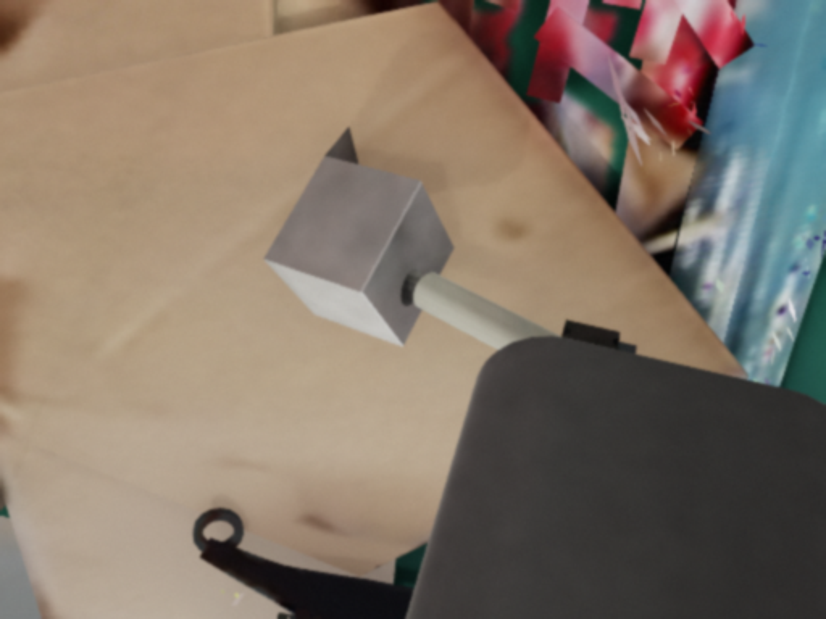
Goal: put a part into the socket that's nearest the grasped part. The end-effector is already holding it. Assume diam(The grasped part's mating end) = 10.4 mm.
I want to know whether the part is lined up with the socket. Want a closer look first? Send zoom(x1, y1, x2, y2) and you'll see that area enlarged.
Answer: zoom(340, 190, 560, 410)
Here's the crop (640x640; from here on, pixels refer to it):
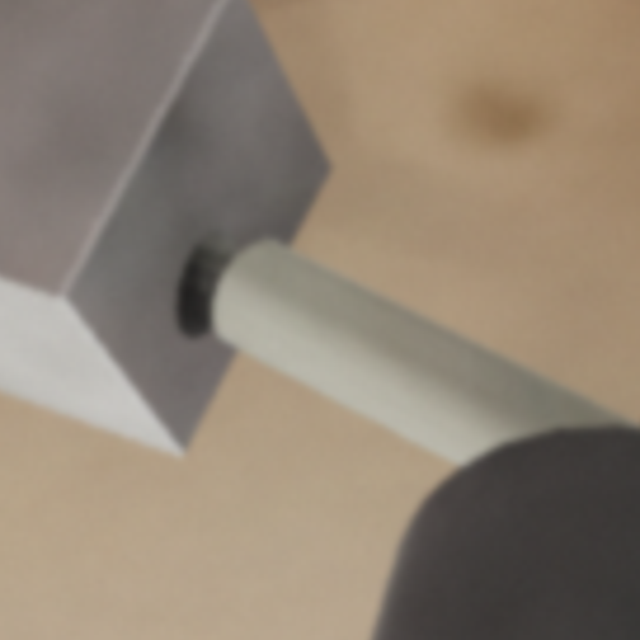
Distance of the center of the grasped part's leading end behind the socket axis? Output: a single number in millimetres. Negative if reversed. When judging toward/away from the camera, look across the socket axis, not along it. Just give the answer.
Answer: -4.8
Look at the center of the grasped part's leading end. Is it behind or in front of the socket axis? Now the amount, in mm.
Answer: In front, 4.8 mm
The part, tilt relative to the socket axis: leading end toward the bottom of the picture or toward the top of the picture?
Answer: Up
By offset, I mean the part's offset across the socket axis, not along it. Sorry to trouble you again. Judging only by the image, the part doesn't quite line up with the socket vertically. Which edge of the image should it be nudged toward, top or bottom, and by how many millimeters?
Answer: Bottom, 0.8 mm
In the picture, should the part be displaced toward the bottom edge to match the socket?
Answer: Yes
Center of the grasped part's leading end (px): (239, 285)
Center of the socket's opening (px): (207, 283)
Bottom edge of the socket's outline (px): (189, 338)
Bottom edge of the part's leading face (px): (215, 336)
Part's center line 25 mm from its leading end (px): (461, 400)
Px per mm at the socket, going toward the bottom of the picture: 10.2
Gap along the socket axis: 5.8 mm
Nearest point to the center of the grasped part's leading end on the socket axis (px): (258, 299)
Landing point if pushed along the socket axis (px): (188, 268)
